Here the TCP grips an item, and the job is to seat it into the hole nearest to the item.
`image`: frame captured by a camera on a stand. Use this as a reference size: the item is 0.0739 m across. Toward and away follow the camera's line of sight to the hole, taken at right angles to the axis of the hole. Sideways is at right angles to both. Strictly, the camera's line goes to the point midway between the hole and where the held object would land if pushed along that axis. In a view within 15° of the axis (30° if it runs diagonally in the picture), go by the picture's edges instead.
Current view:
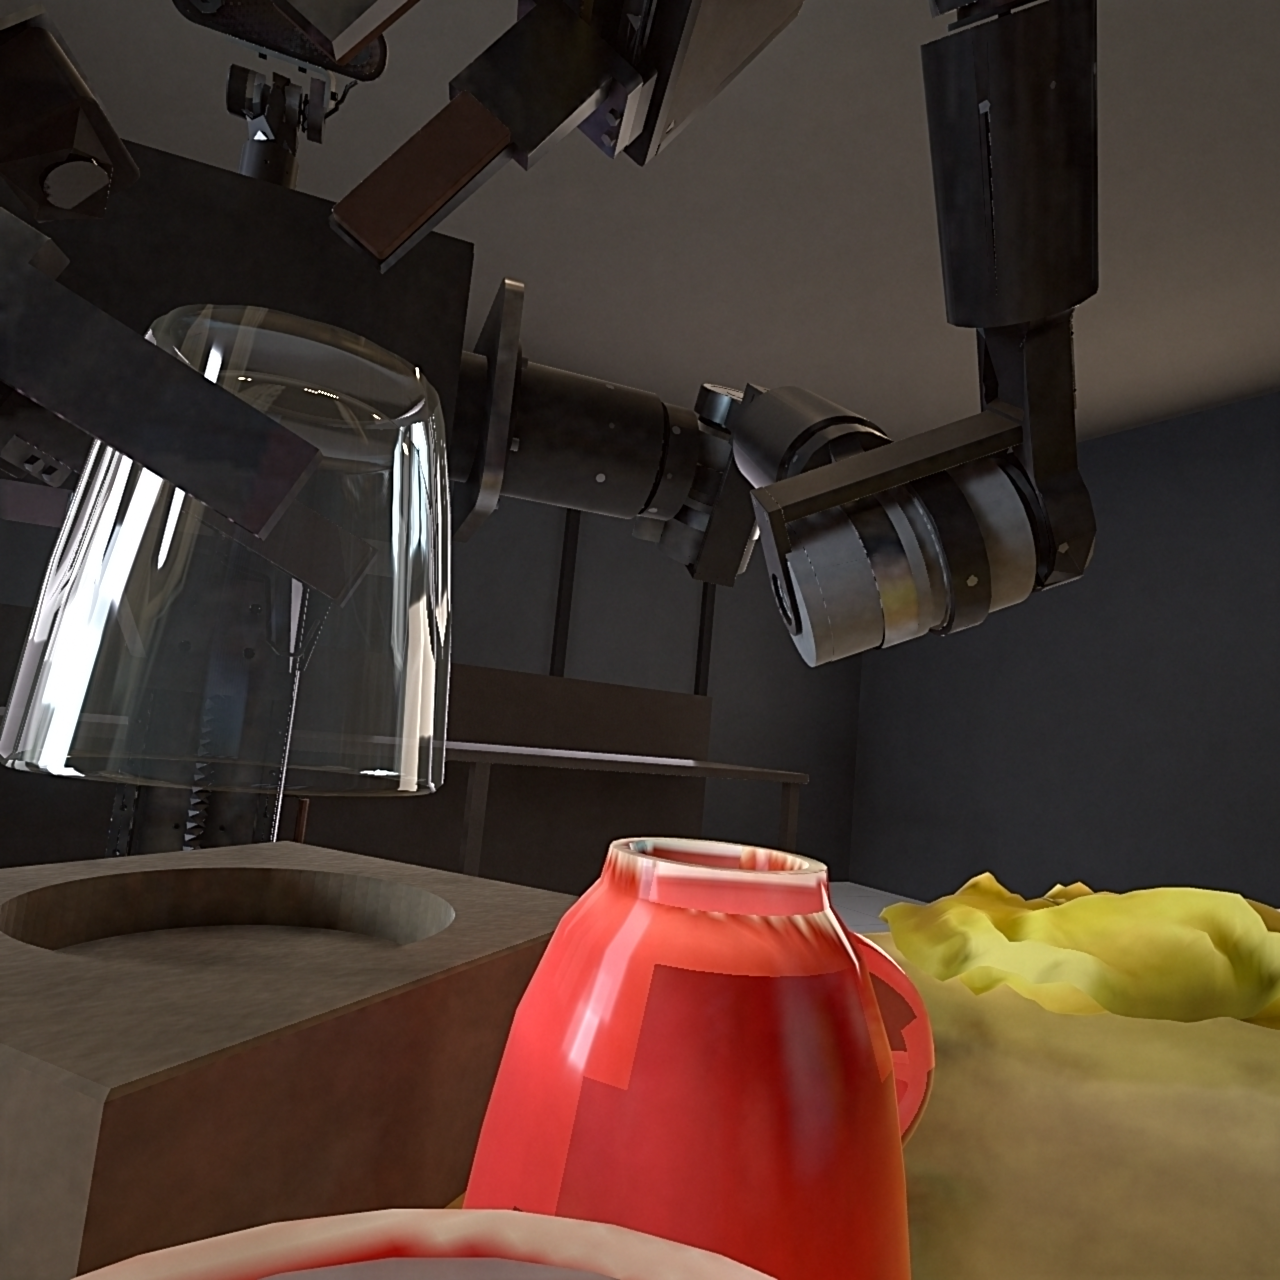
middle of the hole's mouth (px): (248, 905)
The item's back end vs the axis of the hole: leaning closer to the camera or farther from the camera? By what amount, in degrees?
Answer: 1 deg farther
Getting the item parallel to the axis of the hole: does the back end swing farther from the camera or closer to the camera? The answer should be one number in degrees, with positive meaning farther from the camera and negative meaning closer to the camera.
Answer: -1
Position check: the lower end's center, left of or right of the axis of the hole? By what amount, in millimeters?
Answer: 4.6 mm left
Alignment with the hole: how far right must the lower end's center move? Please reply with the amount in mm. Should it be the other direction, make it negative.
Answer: 4.6
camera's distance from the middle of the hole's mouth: 17.5 cm
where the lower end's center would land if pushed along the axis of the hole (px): (221, 904)
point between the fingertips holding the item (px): (329, 543)
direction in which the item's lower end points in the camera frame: [-0.10, 0.99, -0.13]
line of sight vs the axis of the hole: 77 deg
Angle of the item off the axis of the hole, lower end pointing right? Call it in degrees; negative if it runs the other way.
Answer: -1
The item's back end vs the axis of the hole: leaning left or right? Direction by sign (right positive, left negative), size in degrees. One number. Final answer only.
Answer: 1
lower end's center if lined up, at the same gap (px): (267, 776)
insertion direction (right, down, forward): [-0.09, 0.99, -0.12]
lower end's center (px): (240, 774)
